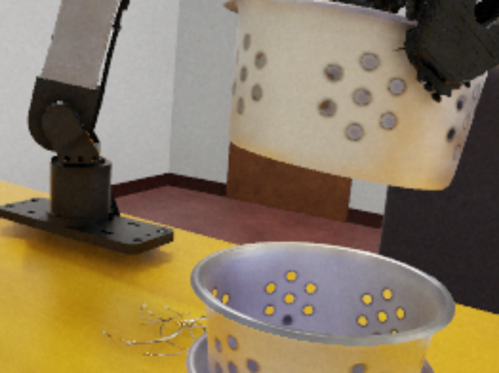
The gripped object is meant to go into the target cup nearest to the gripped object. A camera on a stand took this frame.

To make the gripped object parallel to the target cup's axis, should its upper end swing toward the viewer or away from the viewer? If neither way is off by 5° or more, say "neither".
neither
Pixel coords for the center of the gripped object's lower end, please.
[338, 163]
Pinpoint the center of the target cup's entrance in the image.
[324, 282]
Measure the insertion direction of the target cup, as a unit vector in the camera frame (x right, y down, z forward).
[-0.08, 0.95, 0.29]
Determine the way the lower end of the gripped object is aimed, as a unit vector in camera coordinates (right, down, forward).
[-0.19, 0.95, 0.25]
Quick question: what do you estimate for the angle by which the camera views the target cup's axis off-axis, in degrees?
70
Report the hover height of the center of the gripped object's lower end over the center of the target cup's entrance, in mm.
33.9
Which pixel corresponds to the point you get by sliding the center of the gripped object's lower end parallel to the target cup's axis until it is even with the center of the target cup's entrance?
[324, 283]
